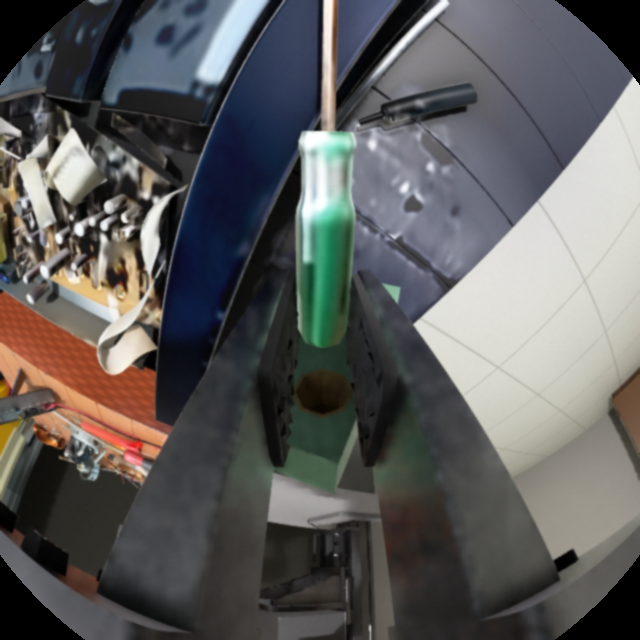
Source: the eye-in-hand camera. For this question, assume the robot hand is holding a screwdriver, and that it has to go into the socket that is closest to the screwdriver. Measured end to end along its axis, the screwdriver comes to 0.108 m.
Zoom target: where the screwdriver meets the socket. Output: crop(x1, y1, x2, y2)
crop(110, 130, 460, 480)
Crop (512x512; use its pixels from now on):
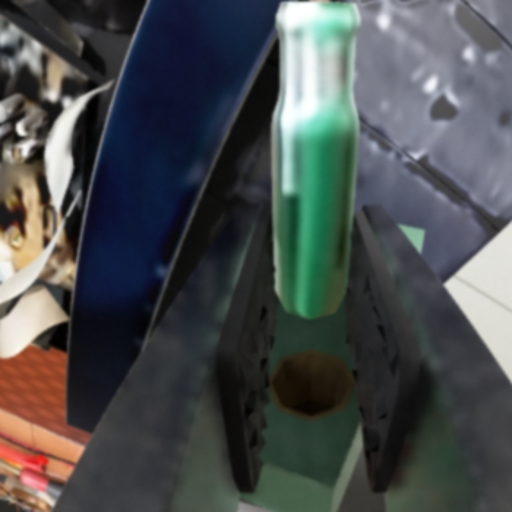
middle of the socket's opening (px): (311, 382)
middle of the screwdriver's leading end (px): (310, 299)
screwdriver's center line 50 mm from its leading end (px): (318, 32)

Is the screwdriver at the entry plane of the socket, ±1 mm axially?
no
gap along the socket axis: 25.4 mm
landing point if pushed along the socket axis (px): (311, 376)
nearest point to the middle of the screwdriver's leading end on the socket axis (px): (310, 305)

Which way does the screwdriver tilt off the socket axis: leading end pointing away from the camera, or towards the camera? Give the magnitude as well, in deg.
away, 1.5 deg

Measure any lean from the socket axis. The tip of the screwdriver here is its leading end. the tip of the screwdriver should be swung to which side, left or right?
right

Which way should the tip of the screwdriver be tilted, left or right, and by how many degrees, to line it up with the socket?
Right, 1.5 degrees

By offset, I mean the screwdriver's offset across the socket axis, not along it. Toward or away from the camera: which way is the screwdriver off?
Away from the camera

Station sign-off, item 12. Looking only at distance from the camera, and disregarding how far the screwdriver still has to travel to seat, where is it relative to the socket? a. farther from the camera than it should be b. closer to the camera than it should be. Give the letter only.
a
